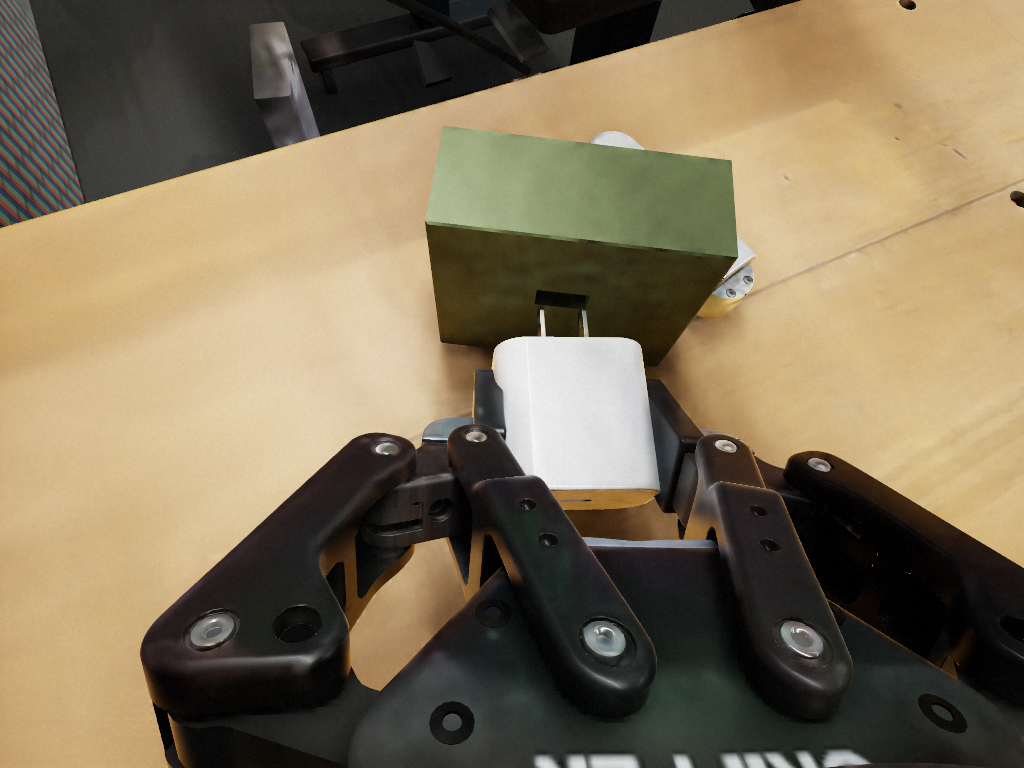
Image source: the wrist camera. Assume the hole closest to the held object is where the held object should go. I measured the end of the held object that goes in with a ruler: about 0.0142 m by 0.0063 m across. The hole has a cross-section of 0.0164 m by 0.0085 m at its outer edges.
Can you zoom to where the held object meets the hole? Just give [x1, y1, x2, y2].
[450, 250, 690, 490]
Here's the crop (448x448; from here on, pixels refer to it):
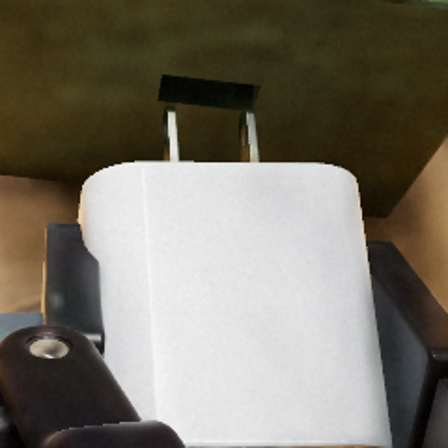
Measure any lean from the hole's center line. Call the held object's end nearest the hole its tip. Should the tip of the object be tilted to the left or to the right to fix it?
The tip should be tilted to the right.
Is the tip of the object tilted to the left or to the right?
The tip is tilted to the left.
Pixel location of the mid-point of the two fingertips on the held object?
(210, 283)
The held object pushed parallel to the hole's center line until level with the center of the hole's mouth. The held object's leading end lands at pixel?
(209, 83)
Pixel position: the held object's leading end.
(207, 111)
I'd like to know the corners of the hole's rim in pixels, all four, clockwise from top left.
(162, 74), (261, 85), (252, 111), (157, 100)
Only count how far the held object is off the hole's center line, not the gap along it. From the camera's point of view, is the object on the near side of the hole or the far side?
The near side.
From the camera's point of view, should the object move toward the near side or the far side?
Toward the far side.
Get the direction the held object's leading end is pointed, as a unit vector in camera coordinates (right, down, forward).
[-0.03, -0.92, 0.39]
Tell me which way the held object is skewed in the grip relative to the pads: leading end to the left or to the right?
left
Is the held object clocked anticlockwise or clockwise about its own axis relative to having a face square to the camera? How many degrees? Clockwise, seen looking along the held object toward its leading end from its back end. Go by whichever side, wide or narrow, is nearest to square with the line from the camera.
12° clockwise
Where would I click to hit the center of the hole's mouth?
(208, 93)
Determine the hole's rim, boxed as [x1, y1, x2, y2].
[157, 74, 261, 111]
